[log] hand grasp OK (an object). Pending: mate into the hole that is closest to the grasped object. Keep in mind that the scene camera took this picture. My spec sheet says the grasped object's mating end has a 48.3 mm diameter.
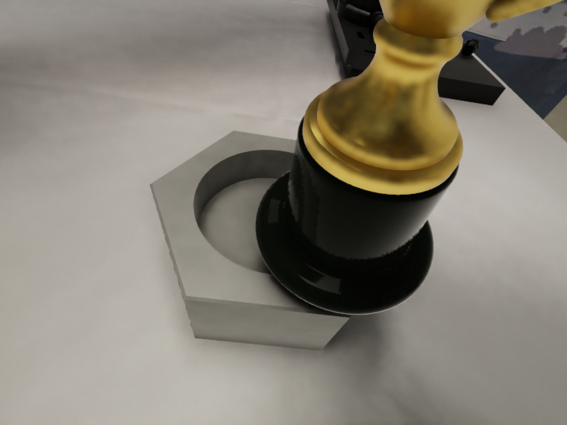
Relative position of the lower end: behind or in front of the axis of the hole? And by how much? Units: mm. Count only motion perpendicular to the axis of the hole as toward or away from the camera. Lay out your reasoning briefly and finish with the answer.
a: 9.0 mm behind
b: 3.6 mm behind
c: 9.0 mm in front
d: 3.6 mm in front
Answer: Lower end at x=342, y=226, hole at x=278, y=201
Gap along the axis ≈ 8.2 mm
Pushed straight in, it lands at x=334, y=242
Its miss has a component of 21.8 px toward the viewer
Scale that way ≈ 2.43 px/mm
Offset = 21.8 / 2.43 = 9.0 mm
Answer: c
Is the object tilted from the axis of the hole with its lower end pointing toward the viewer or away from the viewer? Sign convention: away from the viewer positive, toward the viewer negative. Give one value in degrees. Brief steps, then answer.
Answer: If it were straight, the object would be seen about 42° from end-on
It's seen about 36° from end-on
Its tail end leans 42 - 36 = 6° toward the viewer, so its lower end points away from the viewer
Answer: 6
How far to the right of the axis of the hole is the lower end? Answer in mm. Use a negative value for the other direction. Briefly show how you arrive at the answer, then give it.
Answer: Lower end at x=342, y=226, hole at x=278, y=201
Gap along the axis ≈ 8.2 mm
Pushed straight in, it lands at x=334, y=242
Its miss has a component of 66.1 px to the right
Scale that way ≈ 3.2 px/mm
Offset = 66.1 / 3.2 = 20.7 mm
Answer: 20.7
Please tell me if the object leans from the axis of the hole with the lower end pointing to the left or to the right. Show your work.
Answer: Lower end at x=342, y=226
50 mm back along its center line: x=420, y=27
If it were straight, that would be at x=445, y=21
The difference has a component of 26.2 px to the left
At about 7.19 px/mm, that's 26.2 / 7.19 = 3.6 mm
Its tail end leans asin(3.6 / 50) = 4° that way, so its lower end points to the right
Answer: Right
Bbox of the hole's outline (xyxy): [193, 149, 357, 274]
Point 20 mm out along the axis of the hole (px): x=288, y=152
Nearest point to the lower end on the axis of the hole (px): x=282, y=183
